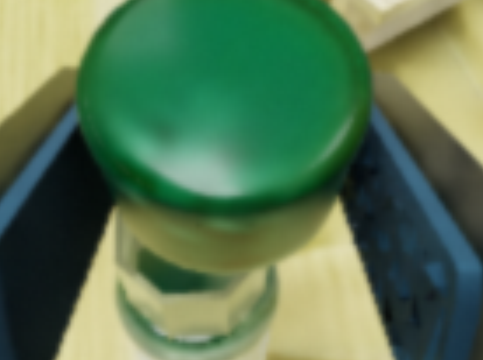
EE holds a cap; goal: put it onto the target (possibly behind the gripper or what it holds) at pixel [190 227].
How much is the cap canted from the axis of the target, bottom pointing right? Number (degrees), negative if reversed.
1
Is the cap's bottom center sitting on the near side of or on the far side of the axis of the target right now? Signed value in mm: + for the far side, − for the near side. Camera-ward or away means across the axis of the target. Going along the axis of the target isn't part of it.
0.1
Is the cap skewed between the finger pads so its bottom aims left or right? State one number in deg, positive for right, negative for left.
0
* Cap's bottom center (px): (225, 164)
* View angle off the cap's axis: 28°
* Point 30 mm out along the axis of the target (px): (179, 127)
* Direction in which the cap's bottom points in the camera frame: [0.00, 0.47, 0.88]
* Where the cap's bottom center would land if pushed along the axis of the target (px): (225, 225)
